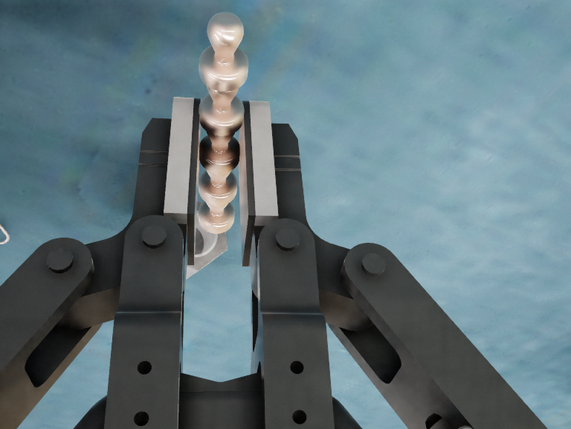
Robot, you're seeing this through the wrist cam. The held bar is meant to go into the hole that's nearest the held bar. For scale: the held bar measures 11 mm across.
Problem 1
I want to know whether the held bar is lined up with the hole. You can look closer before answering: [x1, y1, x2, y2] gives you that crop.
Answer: [110, 110, 270, 270]
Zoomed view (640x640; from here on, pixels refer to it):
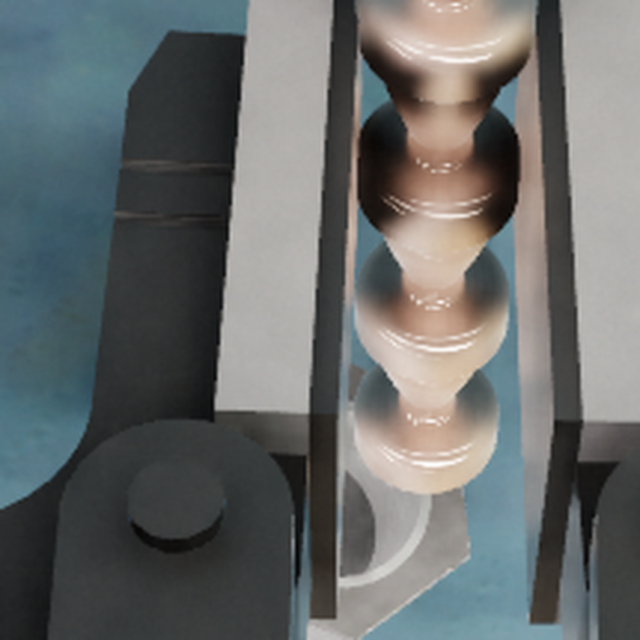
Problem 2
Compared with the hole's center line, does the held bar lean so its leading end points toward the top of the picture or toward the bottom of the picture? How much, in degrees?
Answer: down, 18°
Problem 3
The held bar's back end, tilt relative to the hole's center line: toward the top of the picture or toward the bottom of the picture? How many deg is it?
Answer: up, 18°
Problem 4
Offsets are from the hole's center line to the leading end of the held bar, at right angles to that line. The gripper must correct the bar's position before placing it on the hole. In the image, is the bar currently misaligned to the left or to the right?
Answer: To the right
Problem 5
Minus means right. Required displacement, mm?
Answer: 4.8 mm
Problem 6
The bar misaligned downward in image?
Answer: No
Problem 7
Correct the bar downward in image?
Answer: Yes
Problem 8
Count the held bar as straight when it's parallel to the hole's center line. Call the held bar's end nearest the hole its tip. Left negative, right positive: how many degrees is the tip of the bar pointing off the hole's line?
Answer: 12°
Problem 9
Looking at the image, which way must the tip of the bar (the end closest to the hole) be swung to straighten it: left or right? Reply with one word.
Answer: left
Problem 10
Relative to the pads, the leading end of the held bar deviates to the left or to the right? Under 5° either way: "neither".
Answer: neither
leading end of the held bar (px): (425, 435)
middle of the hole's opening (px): (337, 492)
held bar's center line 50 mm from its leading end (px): (445, 17)
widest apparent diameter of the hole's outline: 171 px
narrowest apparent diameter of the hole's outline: 164 px
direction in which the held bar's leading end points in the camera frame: [-0.11, 0.52, 0.85]
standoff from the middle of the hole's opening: 9.7 mm
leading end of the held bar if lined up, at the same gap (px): (363, 468)
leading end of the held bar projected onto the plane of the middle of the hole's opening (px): (397, 460)
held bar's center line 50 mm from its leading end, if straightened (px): (620, 258)
